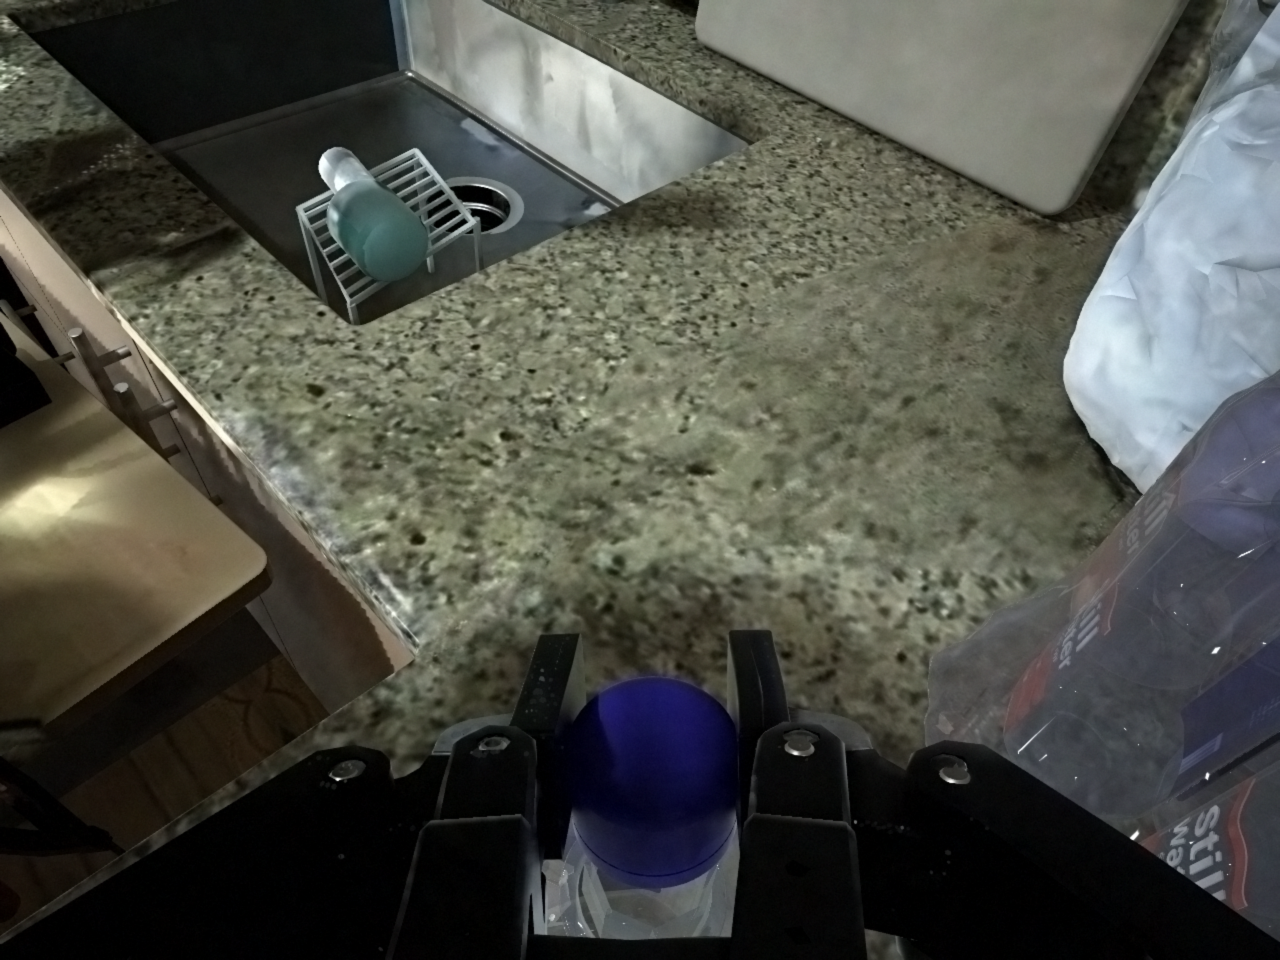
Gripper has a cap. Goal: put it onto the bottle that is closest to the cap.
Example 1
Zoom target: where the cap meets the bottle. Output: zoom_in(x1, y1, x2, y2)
zoom_in(450, 560, 850, 960)
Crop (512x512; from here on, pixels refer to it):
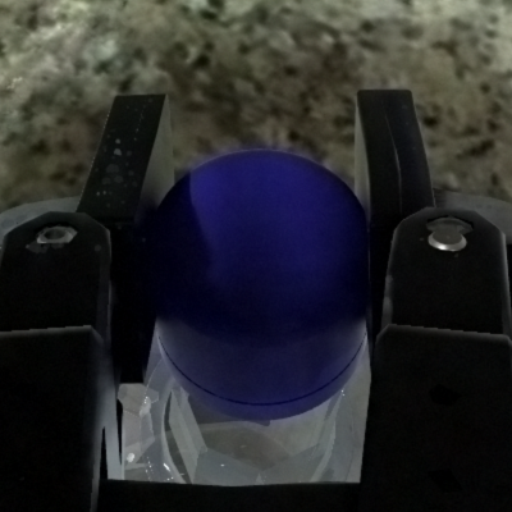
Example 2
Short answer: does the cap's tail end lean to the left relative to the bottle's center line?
Yes
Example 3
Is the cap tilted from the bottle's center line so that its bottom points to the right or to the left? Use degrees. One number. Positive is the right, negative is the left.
10
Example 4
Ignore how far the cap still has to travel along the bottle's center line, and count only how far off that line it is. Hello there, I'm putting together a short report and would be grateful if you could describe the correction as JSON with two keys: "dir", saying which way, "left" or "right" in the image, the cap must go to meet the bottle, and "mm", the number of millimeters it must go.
{"dir": "right", "mm": 2.2}
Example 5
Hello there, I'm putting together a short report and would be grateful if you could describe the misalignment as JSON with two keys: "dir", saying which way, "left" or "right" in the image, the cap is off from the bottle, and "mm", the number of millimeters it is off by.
{"dir": "left", "mm": 2.2}
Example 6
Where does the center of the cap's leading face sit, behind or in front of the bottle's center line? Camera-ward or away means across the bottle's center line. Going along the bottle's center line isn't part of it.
Behind
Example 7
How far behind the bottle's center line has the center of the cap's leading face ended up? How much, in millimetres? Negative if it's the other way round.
7.0
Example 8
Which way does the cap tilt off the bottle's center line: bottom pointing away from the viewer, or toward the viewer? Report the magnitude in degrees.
Toward, 12°
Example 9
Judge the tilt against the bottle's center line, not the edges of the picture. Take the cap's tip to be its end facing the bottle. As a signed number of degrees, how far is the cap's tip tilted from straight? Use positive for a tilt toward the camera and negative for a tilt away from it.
+12°
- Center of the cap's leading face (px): (261, 318)
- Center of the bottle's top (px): (259, 386)
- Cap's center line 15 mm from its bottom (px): (260, 252)
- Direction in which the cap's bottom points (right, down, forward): [0.02, 0.81, 0.59]
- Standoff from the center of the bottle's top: 5.6 mm
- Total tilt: 15°
